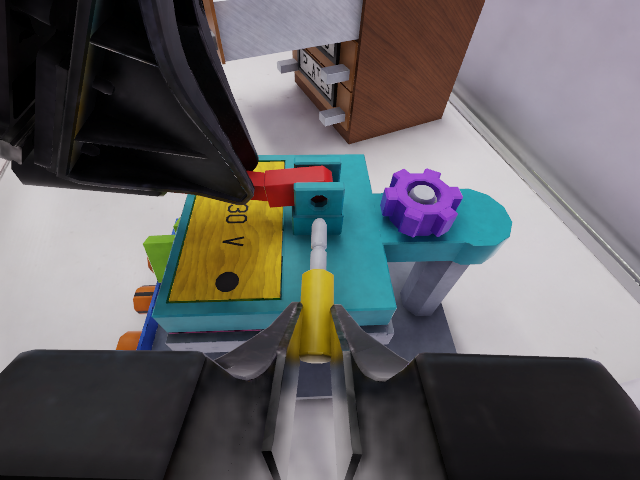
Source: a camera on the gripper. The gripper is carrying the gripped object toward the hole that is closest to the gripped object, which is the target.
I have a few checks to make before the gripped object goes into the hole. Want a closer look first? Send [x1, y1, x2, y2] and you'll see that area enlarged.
[270, 170, 370, 270]
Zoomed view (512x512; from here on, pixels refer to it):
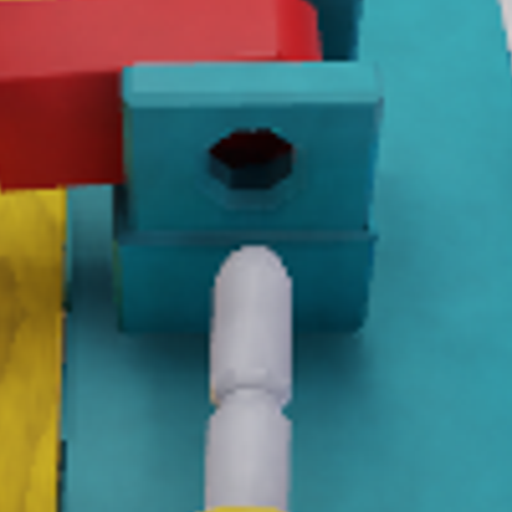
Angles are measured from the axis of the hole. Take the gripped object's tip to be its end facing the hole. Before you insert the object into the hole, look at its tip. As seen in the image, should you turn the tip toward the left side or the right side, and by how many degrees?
The left side, 3.3 degrees
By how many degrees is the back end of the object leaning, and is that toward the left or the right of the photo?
3.3°, toward the left.
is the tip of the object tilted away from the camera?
no
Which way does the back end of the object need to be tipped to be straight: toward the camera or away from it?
The back end needs to be tipped toward the camera.
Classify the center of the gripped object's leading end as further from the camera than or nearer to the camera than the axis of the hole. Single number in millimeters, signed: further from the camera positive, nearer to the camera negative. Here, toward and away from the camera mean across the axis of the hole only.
1.2
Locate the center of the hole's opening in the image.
(252, 169)
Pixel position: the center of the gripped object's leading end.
(253, 259)
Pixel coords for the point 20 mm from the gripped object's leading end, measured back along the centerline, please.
(249, 418)
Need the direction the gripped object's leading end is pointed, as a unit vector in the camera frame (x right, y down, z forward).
[0.02, -0.83, 0.56]
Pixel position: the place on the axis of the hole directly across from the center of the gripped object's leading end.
(255, 252)
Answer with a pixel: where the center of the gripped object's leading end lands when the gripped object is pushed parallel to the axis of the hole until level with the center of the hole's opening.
(250, 176)
